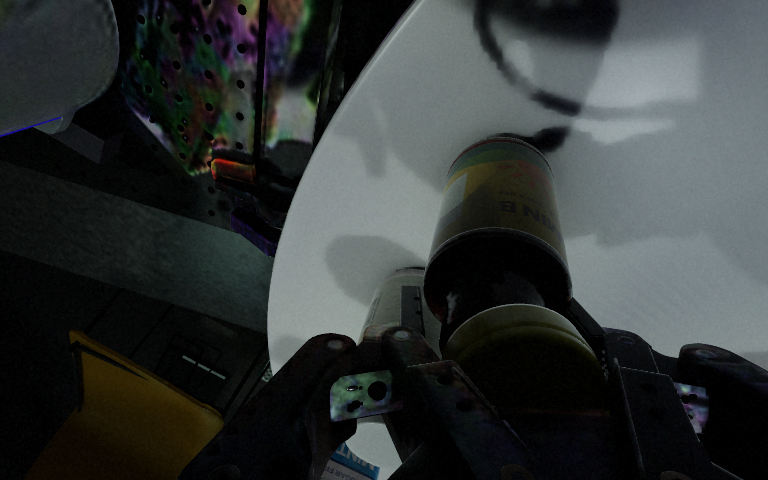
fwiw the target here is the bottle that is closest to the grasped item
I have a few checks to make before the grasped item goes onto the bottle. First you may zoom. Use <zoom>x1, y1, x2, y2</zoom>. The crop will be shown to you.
<zoom>390, 230, 640, 480</zoom>
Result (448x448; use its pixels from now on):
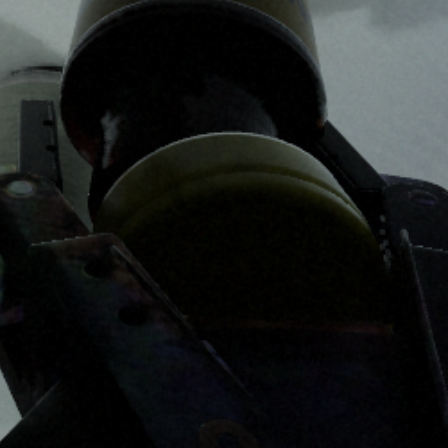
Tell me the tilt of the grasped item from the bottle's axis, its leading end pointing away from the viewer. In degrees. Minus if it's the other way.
+12
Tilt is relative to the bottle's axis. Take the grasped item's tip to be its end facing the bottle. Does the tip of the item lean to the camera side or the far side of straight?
It leans to the far side, by 12°.
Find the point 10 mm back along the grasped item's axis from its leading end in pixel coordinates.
[235, 287]
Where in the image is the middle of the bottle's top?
[183, 215]
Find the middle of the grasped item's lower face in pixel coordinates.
[219, 241]
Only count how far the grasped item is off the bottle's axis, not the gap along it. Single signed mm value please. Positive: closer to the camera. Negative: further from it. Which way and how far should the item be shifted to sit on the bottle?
-4.1
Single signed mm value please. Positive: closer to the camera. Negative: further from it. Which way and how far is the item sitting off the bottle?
4.1
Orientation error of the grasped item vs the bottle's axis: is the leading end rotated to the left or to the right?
Left
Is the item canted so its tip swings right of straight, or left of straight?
Left
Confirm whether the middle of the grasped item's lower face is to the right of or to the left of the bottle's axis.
Right
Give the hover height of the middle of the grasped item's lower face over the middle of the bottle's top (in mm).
8.1
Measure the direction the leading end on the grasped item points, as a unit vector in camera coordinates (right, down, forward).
[0.04, -0.39, 0.92]
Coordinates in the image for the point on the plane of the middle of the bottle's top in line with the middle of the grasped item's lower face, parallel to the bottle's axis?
[218, 201]
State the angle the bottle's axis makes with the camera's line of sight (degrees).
50
